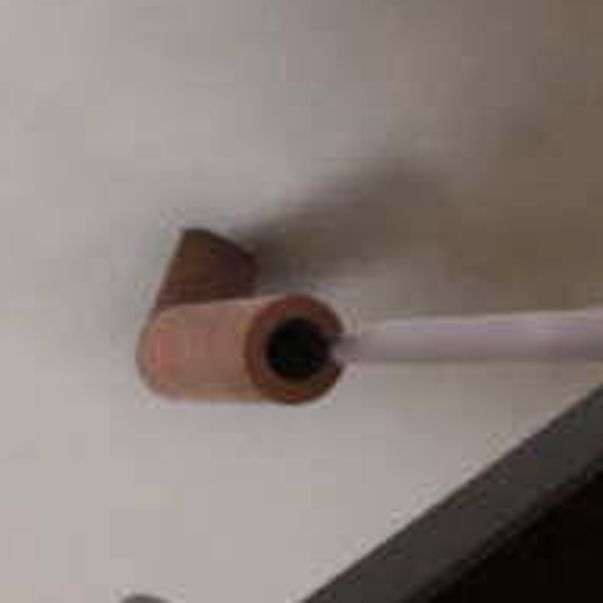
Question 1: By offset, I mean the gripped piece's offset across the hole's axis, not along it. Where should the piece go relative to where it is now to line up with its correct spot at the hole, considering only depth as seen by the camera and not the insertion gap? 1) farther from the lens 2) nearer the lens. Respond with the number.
1
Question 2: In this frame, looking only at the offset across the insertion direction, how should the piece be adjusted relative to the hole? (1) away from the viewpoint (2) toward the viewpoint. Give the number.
1
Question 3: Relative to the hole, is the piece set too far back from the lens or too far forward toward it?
Too far forward toward the lens, 1.9 mm.
